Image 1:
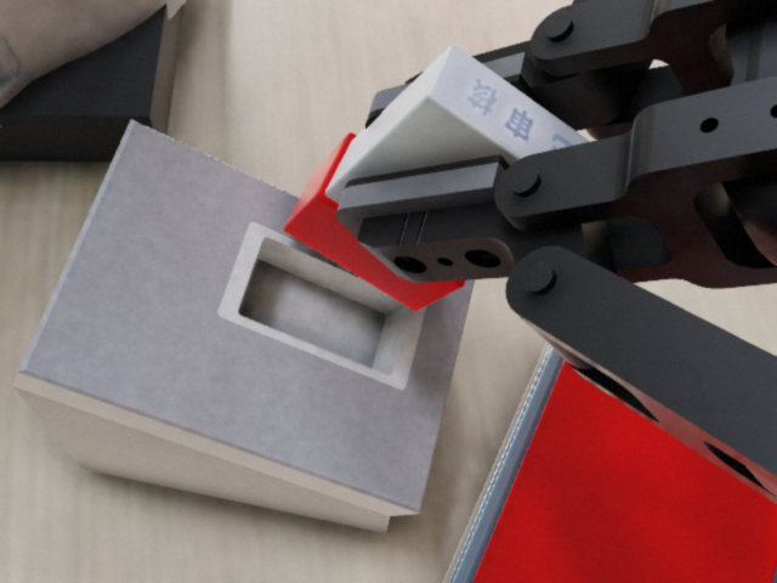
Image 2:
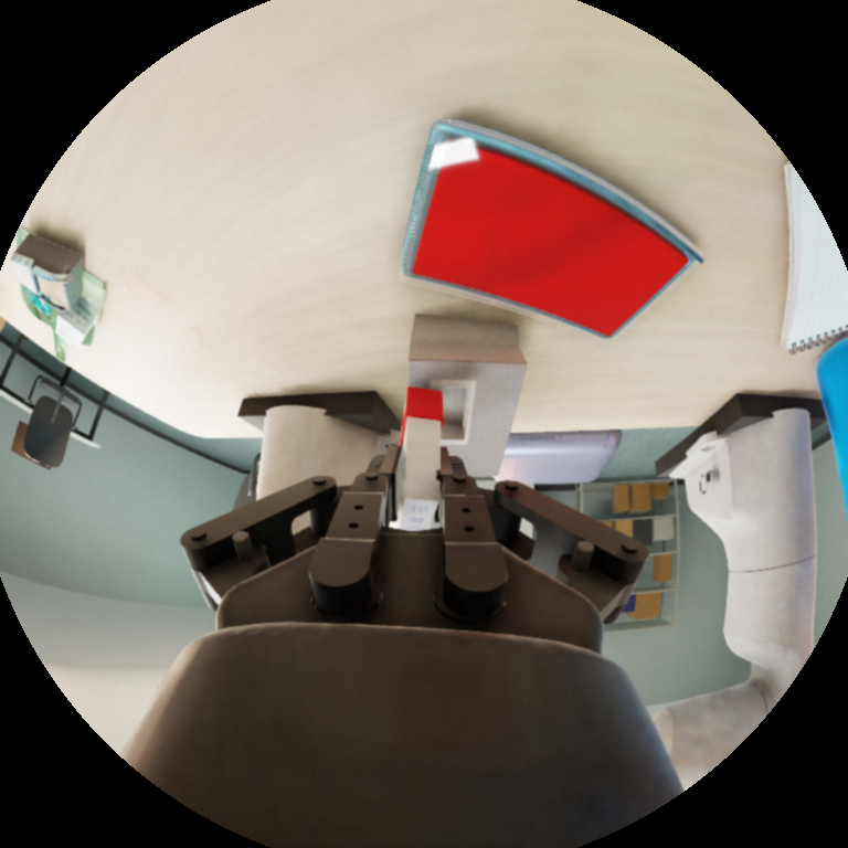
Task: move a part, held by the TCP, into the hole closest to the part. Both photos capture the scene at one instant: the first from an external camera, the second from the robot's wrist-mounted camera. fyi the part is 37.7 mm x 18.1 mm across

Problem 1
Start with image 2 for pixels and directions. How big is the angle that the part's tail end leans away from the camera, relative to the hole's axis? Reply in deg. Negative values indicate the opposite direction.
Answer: +1
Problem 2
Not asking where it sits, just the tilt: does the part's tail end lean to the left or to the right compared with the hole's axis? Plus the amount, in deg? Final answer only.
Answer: 0 degrees
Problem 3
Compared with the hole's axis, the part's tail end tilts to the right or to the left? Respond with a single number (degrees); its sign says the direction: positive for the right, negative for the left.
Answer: 0
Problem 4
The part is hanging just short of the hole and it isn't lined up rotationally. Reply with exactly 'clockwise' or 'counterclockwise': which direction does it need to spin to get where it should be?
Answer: counterclockwise
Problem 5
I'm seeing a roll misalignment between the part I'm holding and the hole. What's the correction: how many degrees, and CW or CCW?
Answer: 9° CCW
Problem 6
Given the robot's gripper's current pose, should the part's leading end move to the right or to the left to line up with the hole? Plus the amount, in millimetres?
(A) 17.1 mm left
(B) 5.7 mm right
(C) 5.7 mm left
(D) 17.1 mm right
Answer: D
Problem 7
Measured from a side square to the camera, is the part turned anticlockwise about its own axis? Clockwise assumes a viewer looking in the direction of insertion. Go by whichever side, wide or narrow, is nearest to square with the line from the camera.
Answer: No
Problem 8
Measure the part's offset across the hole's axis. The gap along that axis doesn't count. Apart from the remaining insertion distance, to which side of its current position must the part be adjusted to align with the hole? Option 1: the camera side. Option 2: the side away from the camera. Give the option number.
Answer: 2
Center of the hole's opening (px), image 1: (328, 307)
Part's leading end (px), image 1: (365, 242)
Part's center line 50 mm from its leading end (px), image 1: (473, 157)
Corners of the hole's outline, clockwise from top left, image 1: (264, 235), (411, 301), (391, 376), (236, 313)
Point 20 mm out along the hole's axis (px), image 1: (364, 284)
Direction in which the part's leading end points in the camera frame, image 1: [-0.43, 0.27, 0.86]
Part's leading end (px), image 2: (419, 415)
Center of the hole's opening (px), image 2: (450, 415)
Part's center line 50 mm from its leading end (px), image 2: (417, 491)
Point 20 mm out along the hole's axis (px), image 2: (452, 440)
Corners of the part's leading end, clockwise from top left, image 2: (407, 385), (442, 390), (430, 441), (399, 437)
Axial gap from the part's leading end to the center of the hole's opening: 4.2 mm
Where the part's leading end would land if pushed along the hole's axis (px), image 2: (419, 410)
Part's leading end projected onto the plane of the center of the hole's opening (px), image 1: (358, 247)
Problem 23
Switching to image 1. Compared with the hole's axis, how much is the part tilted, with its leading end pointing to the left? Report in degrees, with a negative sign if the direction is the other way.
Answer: -1
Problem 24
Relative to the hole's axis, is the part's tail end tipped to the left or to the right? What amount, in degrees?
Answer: Left, 1 degree
